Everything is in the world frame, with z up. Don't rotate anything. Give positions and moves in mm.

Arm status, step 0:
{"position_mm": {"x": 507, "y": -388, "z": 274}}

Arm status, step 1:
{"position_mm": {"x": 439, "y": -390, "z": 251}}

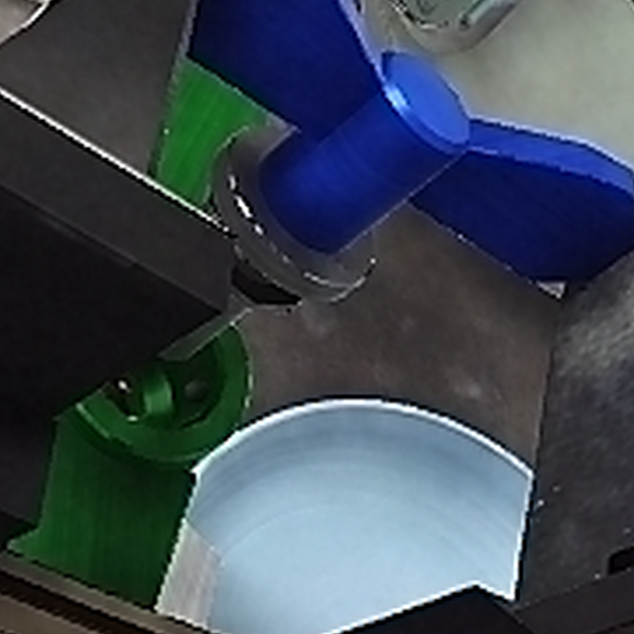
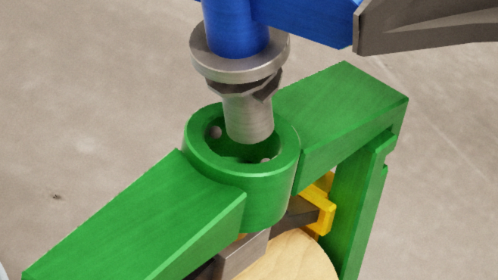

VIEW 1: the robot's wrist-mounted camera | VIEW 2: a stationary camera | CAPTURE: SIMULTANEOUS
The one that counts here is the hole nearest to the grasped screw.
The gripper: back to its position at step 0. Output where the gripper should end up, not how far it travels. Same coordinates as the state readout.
{"x": 507, "y": -388, "z": 274}
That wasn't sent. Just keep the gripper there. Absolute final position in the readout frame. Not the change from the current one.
{"x": 439, "y": -390, "z": 251}
